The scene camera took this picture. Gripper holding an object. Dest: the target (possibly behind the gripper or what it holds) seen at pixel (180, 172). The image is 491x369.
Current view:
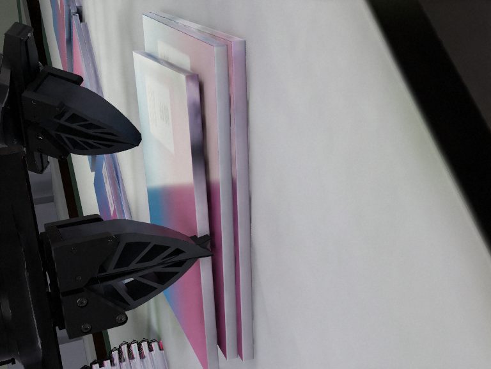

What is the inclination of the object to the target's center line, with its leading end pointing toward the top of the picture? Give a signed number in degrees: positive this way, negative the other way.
0
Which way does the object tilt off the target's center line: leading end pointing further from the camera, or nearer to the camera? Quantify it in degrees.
1° nearer
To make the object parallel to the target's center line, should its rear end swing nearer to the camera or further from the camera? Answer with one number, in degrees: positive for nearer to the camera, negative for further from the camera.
1
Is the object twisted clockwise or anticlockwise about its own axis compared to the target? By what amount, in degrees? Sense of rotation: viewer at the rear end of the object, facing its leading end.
4° anticlockwise
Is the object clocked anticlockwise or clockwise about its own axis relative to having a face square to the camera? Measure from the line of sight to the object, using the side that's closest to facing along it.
clockwise
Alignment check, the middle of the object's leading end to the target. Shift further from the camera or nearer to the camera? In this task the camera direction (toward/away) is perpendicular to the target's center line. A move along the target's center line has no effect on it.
nearer
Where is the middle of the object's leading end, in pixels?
(177,199)
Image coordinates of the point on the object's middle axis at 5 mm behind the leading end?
(170,200)
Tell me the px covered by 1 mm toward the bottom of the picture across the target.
1.5
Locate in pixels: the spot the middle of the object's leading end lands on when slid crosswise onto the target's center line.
(178,172)
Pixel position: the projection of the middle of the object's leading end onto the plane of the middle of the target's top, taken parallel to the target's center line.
(179,199)
